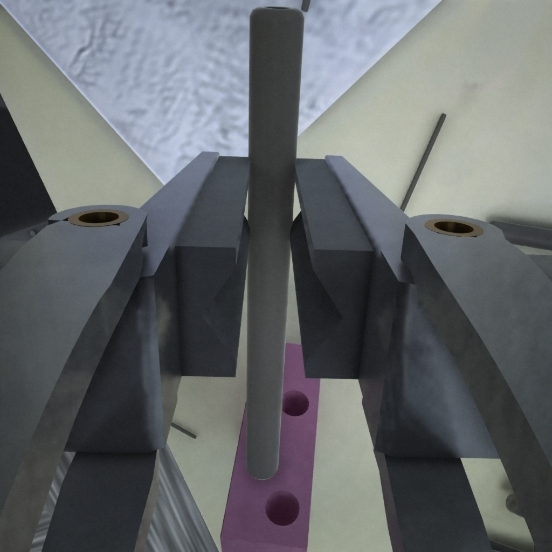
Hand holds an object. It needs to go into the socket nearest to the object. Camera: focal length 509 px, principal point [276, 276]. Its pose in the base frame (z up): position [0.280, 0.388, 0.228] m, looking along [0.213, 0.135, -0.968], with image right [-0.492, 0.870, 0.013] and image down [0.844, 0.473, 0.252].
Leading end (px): [261, 468]
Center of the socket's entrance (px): [282, 507]
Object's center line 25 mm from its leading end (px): [263, 415]
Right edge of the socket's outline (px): [299, 509]
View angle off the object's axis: 38°
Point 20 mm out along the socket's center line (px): [285, 485]
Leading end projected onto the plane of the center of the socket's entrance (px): [260, 495]

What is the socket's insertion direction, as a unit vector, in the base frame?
[0.76, 0.39, -0.52]

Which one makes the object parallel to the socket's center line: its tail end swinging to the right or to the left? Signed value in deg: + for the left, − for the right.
-1

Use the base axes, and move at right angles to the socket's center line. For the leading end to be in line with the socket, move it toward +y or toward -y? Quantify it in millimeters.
8.2 mm +y

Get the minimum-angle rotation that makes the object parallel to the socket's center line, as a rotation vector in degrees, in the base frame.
[-7, 13, 0]

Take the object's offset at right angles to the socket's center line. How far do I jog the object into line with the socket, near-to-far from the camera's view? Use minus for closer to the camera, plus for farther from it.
-3.8 mm

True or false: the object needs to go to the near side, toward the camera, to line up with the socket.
True

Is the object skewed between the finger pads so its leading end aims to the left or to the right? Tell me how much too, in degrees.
0°

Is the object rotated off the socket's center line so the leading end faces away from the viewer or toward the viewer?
Toward

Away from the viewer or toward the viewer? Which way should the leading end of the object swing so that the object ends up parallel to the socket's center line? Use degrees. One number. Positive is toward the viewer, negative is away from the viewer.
-14
